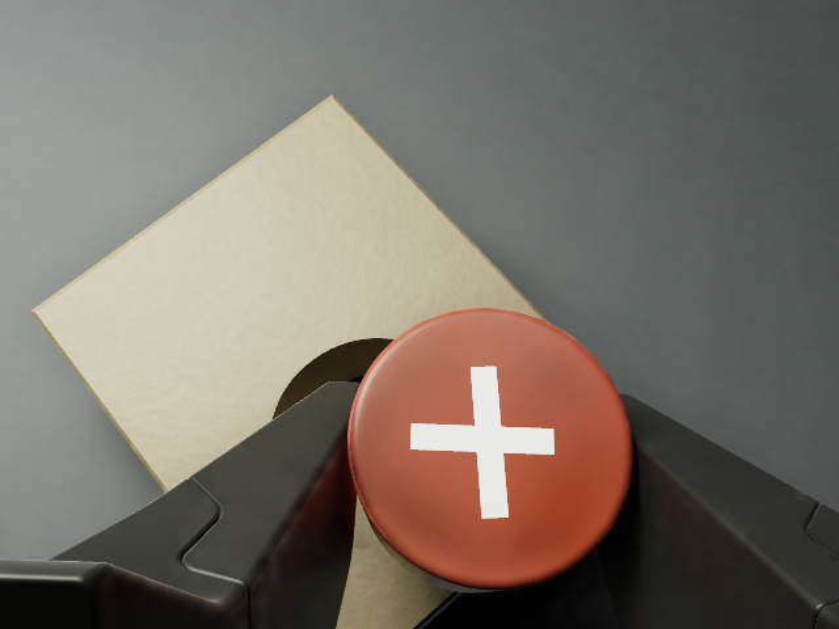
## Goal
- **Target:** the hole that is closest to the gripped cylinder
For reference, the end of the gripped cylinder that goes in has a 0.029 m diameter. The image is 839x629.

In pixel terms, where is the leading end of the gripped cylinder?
(467, 481)

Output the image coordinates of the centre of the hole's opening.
(376, 440)

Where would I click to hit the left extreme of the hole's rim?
(268, 440)

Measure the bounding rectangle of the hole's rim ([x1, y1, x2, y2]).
[269, 338, 484, 549]

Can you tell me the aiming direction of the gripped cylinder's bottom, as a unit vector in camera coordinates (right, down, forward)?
[-0.04, 0.32, 0.95]

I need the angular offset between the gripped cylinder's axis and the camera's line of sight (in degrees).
10°

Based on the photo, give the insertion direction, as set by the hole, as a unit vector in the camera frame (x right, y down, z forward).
[0.02, 0.33, 0.94]

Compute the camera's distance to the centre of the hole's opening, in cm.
13.1 cm

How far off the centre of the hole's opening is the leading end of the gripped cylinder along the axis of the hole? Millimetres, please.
Can't tell exactly when looking along the axis: roughly 4 to 18 mm. A side view would help.

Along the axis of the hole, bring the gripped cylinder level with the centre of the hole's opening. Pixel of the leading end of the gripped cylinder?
(466, 489)

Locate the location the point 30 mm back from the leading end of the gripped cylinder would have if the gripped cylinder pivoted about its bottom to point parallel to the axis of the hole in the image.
(478, 435)

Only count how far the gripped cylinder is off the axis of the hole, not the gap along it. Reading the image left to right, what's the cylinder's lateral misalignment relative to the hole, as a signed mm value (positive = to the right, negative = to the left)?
+12.7 mm

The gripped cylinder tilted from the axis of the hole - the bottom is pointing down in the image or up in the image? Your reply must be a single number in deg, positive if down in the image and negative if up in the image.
-1

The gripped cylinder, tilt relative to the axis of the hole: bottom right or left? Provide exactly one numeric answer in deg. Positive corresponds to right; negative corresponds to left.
-3

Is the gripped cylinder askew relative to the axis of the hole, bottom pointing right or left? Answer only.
left

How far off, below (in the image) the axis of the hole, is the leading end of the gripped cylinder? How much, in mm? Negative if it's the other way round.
7.1
